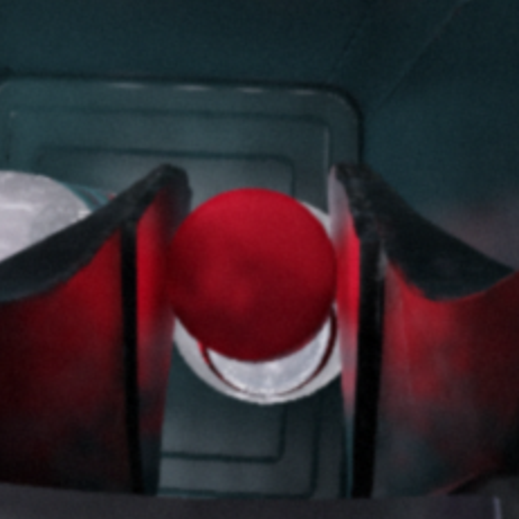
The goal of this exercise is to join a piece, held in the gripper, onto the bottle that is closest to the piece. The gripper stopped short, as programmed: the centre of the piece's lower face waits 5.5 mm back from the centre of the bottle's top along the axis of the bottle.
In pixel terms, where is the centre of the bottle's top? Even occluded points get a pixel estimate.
[266, 336]
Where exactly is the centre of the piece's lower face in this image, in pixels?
[256, 282]
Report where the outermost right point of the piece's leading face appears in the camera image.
[337, 281]
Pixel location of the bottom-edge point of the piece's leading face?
[254, 363]
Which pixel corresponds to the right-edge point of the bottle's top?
[327, 336]
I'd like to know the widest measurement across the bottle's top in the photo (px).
122 px
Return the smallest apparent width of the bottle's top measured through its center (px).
119 px
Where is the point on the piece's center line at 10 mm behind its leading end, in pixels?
[251, 273]
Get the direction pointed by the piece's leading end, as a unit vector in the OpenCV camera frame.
[0.00, 0.27, 0.96]
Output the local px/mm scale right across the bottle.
4.9
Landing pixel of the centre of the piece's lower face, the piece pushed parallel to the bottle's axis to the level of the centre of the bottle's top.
[256, 280]
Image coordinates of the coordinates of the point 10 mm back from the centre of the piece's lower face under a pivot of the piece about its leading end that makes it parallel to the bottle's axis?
[254, 286]
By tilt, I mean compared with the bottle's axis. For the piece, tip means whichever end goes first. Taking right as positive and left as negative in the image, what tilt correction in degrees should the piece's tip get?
-4°
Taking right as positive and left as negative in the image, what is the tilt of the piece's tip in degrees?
4°
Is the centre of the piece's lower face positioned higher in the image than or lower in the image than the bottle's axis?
Higher
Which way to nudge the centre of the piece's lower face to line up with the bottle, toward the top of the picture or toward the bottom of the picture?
Down
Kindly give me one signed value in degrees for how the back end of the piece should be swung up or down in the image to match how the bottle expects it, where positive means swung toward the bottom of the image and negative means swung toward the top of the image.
+13°
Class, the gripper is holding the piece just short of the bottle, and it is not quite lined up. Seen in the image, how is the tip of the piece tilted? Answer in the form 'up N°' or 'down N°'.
down 13°
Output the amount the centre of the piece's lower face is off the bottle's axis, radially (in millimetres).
12 mm
